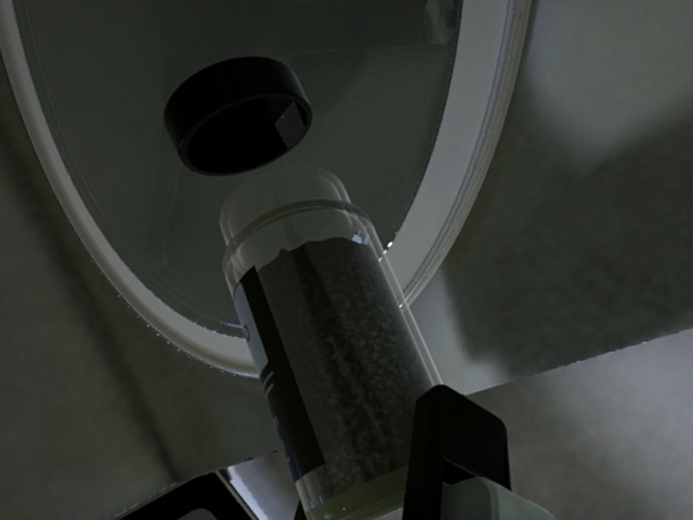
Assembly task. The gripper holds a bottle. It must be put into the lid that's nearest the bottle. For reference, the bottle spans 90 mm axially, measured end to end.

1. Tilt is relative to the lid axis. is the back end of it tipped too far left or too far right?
left

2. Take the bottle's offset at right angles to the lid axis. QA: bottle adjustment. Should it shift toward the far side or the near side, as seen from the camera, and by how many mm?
Far side, 17 mm

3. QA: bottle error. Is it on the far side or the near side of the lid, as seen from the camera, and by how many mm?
Near side, 17 mm

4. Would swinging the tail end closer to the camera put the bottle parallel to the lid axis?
no

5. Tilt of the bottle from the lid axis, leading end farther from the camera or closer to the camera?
farther
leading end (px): [285, 213]
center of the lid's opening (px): [249, 139]
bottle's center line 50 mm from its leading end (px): [344, 364]
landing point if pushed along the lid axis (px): [238, 111]
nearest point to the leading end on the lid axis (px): [291, 229]
